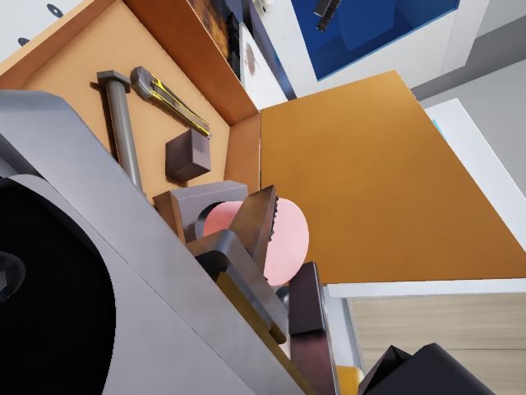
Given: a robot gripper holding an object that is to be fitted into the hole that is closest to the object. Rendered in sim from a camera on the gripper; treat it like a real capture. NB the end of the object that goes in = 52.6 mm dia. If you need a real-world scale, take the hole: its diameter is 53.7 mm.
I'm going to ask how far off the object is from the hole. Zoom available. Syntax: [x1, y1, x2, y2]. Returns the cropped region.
[190, 140, 360, 310]
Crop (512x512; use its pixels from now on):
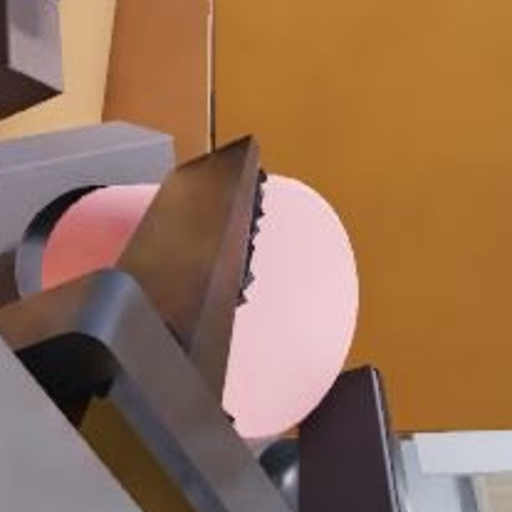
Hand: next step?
Swing the object's tail end 4 degrees left and 11 degrees down in the image, pivoting on its leading end. Move the object 0.61 cm down in the image. Then slide it straight in.
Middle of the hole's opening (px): (92, 259)
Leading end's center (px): (121, 267)
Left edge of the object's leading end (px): (41, 286)
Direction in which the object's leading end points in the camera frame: [-0.59, 0.01, 0.81]
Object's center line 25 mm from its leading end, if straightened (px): (157, 295)
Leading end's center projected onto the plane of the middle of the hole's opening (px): (91, 242)
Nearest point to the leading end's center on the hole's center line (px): (122, 285)
